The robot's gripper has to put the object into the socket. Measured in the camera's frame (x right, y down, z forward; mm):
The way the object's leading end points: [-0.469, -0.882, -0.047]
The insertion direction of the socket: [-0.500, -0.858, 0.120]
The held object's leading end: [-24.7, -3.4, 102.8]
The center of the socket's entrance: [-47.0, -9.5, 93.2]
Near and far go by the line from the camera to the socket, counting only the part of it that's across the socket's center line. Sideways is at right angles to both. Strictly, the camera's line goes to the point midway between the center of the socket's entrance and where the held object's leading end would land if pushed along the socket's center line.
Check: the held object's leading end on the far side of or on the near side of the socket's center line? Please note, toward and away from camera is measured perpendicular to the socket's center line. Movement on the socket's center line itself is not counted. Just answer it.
far side
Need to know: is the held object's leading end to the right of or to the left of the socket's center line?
right
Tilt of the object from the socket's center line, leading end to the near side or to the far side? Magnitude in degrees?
10° to the near side
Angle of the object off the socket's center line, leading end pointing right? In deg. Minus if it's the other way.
-1
